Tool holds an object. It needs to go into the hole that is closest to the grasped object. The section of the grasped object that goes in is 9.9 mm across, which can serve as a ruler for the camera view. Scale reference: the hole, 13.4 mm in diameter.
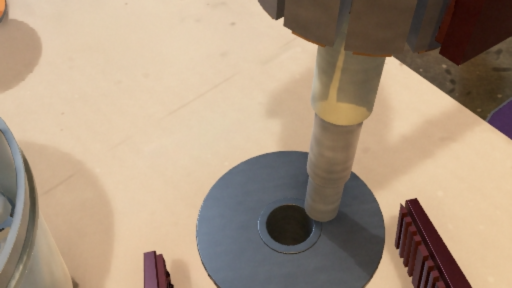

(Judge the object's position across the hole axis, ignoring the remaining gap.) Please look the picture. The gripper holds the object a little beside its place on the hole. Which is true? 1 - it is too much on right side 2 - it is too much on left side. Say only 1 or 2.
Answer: 1

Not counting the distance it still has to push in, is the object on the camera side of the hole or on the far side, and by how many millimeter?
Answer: On the far side, 4.9 mm.

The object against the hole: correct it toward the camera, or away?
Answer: toward the camera

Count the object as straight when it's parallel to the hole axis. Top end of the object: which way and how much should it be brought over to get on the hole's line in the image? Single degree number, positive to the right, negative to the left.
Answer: -4°

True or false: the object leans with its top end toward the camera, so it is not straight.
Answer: False

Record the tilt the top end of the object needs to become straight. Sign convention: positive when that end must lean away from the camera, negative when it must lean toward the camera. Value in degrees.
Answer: -3°
